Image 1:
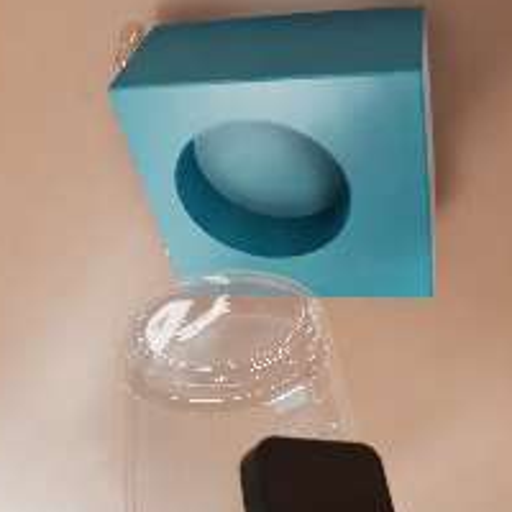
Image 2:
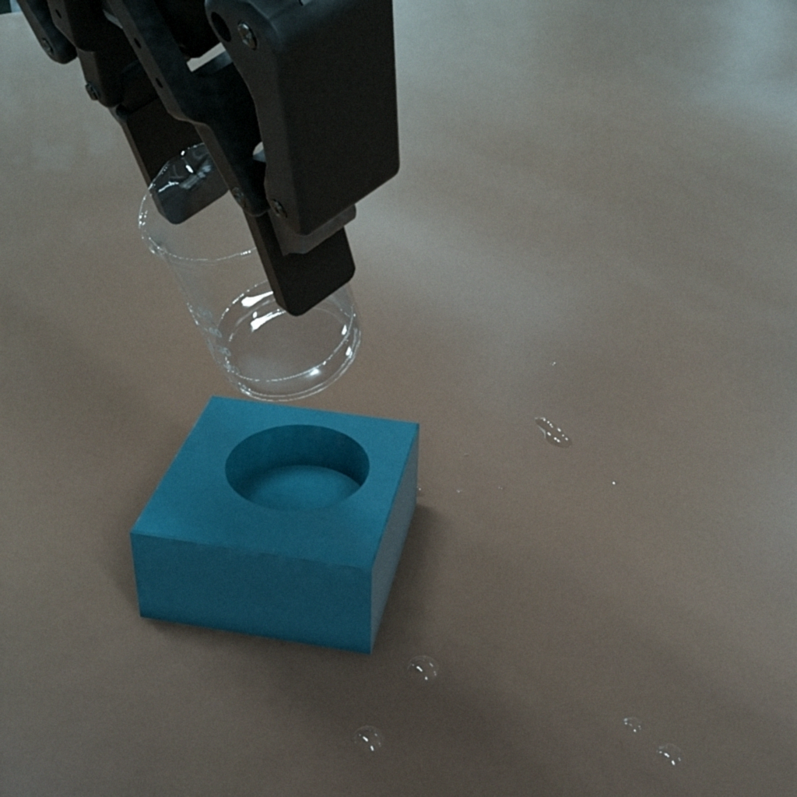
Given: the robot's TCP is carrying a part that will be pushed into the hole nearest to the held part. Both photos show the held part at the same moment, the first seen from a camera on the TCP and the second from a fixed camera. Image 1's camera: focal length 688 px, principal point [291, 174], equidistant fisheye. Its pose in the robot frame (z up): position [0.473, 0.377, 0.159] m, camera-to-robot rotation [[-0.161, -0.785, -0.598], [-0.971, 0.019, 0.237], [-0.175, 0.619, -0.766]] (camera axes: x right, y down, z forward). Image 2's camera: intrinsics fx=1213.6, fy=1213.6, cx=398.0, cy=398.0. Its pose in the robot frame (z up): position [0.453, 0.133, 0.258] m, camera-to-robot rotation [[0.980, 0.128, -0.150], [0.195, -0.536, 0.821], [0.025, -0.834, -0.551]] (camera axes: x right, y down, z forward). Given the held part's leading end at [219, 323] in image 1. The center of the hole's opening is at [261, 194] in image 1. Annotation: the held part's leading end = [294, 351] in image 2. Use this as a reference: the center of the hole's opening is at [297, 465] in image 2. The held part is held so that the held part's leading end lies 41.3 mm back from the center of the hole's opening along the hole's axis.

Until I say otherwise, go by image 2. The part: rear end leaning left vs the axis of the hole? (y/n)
Yes
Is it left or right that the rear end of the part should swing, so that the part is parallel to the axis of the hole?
Right
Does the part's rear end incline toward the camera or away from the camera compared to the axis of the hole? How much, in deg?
Toward, 16°
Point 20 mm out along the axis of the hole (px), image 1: [242, 250]
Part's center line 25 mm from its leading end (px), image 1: [236, 434]
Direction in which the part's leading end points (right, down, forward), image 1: [-0.18, -0.71, 0.68]
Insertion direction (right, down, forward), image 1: [0.18, -0.62, 0.77]
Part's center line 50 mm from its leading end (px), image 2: [241, 225]
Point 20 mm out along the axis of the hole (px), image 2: [296, 411]
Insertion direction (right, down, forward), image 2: [-0.02, 0.83, 0.55]
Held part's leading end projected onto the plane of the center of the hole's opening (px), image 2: [297, 465]
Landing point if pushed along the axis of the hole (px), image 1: [261, 194]
